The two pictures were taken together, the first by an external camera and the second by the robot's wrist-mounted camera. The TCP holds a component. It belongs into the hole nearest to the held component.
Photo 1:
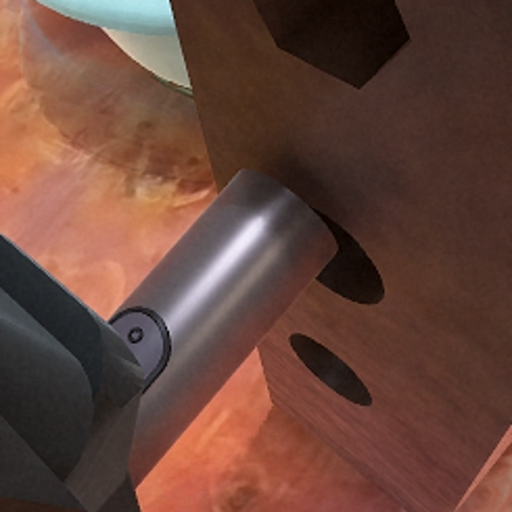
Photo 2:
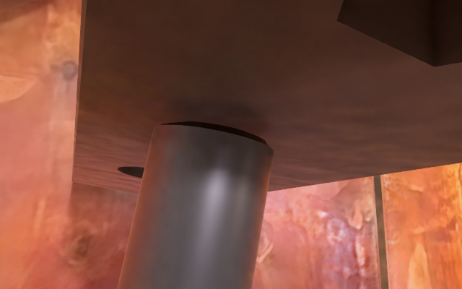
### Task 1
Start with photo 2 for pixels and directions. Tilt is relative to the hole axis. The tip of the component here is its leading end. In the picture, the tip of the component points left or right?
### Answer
right
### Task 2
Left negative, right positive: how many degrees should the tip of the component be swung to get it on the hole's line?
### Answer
-2°
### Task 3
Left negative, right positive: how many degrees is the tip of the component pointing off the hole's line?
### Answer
2°
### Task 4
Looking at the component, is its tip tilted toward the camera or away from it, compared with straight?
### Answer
toward
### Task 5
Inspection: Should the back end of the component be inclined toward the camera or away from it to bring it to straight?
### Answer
The back end should be inclined 6° toward the camera.
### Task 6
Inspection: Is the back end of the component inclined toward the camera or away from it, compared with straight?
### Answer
The back end is inclined 6° away from the camera.
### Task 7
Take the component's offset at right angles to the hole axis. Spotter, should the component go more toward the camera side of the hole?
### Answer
No
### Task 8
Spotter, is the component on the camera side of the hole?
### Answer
Yes
